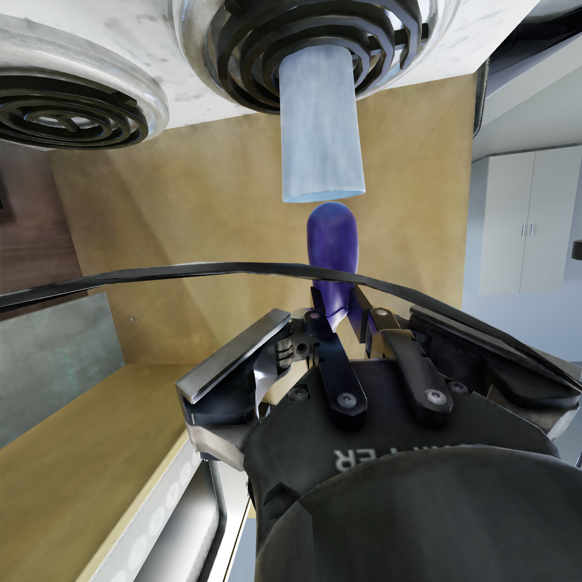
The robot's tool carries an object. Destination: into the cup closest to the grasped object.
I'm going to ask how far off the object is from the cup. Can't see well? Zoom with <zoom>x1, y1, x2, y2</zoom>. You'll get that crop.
<zoom>230, 150, 460, 380</zoom>
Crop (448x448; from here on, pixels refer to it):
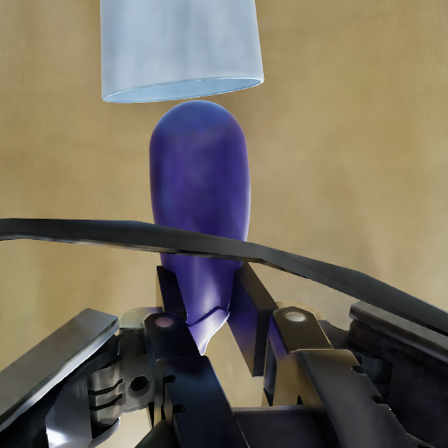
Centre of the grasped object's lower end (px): [193, 100]
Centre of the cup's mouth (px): [181, 91]
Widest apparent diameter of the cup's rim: 156 px
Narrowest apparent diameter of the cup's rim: 16 px
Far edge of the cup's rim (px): [182, 98]
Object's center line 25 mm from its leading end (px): [197, 182]
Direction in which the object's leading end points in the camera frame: [-0.10, -0.95, -0.31]
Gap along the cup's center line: 2.9 mm
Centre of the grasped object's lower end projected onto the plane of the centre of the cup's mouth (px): [192, 90]

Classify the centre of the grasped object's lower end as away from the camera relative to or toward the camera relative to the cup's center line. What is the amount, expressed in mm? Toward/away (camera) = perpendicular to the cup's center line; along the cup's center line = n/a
Can't tell exactly from this view: probably between 4.0 mm toward and 9.0 mm away. I'd look again from closer, or from another side.

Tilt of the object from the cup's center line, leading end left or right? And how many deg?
0°

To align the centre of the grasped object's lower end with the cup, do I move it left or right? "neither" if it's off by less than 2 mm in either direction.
Left

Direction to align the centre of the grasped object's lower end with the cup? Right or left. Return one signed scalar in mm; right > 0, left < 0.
-3.5

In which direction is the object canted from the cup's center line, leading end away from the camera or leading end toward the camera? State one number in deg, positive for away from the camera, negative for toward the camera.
-4

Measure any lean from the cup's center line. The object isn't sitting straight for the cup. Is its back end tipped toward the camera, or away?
Away
